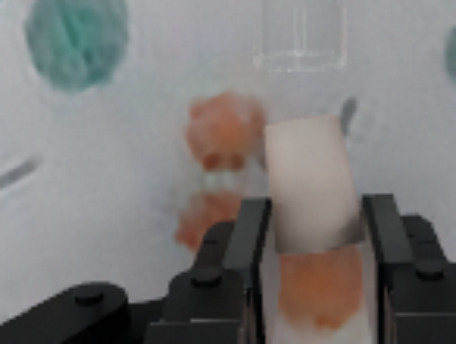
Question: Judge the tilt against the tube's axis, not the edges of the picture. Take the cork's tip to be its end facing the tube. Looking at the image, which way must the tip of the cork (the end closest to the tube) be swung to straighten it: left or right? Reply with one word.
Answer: right

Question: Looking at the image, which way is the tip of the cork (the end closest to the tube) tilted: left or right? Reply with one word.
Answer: left

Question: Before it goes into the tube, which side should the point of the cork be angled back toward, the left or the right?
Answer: It should be angled back toward the right.
